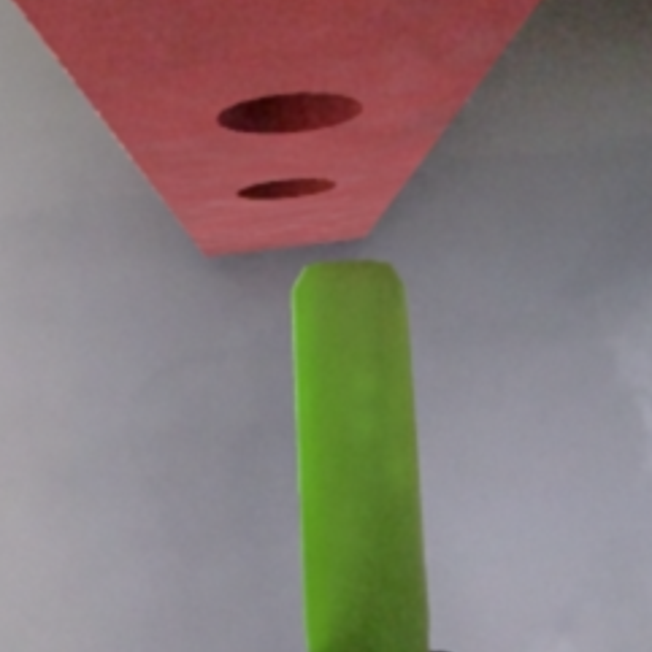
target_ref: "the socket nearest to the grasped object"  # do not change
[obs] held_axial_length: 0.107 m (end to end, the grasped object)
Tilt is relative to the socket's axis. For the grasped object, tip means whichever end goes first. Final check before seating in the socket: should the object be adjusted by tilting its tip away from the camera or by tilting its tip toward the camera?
It should be adjusted by tilting its tip 3° toward the camera.

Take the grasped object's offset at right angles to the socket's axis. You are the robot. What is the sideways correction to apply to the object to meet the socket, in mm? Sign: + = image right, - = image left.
-4.9 mm

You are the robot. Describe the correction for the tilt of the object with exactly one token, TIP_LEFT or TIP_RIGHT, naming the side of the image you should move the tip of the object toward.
TIP_LEFT

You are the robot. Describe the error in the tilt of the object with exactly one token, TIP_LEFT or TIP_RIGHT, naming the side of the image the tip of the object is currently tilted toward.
TIP_RIGHT

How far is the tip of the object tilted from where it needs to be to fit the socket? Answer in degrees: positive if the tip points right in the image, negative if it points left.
+5°

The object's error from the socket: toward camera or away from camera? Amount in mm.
Toward camera, 5.4 mm.

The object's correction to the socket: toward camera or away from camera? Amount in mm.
Away from camera, 5.4 mm.
